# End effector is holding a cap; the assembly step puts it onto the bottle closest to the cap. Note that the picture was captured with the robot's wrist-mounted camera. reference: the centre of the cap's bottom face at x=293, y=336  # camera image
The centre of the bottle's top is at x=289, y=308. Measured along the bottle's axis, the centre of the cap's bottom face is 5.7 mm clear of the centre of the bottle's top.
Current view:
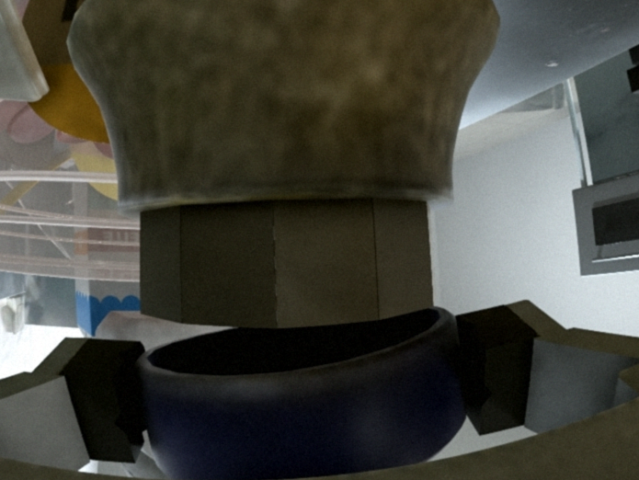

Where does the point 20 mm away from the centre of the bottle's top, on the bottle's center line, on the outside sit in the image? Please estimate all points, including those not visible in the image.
x=294, y=416
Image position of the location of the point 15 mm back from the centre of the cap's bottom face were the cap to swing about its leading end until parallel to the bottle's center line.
x=296, y=414
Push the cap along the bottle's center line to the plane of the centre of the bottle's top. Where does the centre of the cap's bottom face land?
x=292, y=306
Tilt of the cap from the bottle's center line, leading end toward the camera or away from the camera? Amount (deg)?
1° toward
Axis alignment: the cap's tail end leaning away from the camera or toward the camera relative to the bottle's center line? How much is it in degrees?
1° away
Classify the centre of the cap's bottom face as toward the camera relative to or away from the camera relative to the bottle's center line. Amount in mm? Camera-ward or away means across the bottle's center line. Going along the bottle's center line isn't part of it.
3.5 mm away
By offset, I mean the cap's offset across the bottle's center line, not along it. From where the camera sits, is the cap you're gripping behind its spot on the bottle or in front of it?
Behind
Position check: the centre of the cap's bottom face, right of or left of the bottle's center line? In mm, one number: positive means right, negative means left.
+0.5
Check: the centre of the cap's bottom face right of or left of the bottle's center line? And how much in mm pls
0.5 mm right
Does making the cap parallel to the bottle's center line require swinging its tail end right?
No
